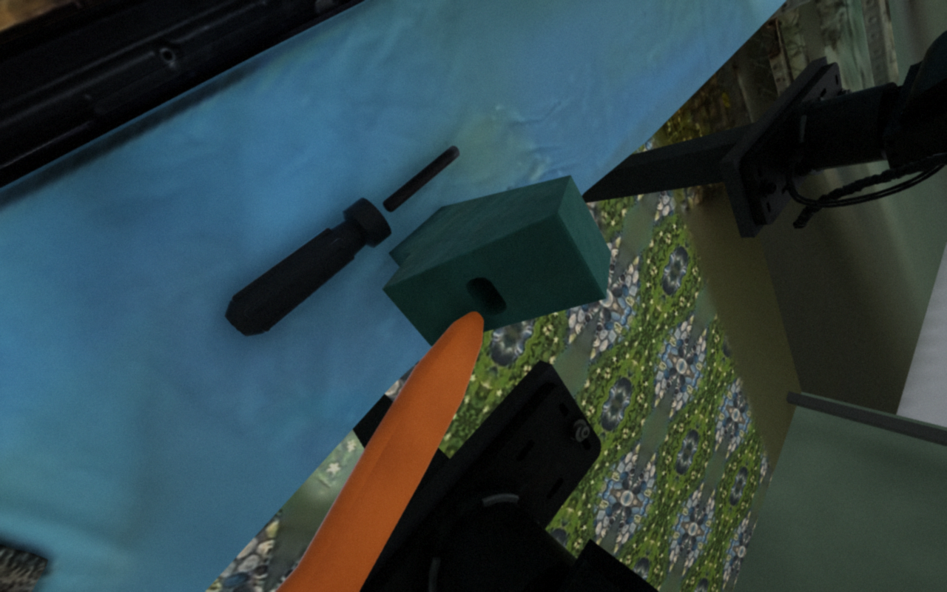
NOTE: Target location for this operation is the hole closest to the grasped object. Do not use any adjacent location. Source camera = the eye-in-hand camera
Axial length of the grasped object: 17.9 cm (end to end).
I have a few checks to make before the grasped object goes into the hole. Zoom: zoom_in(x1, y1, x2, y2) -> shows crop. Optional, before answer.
zoom_in(300, 230, 570, 500)
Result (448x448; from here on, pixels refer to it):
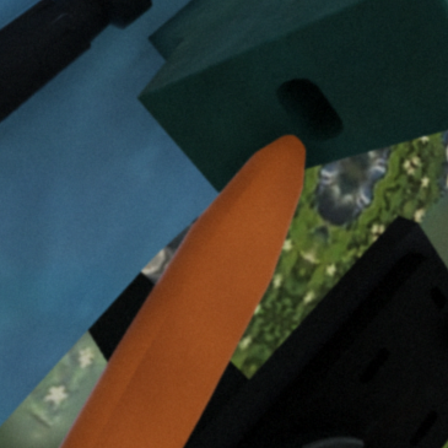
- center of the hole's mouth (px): (309, 110)
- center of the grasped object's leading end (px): (292, 144)
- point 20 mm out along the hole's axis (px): (278, 177)
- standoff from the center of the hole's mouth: 6.3 mm
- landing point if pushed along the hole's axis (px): (301, 125)
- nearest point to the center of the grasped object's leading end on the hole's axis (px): (300, 130)
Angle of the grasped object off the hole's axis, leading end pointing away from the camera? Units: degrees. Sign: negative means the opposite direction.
-5
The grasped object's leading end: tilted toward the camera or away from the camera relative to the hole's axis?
toward
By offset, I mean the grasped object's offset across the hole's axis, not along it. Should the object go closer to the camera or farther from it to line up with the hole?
Closer
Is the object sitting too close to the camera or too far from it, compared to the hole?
Too far
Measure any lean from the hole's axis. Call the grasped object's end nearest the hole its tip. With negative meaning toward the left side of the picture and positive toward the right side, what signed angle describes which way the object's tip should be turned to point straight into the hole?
-3°
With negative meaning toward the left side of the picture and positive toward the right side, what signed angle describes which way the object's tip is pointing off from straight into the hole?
+3°
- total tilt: 6°
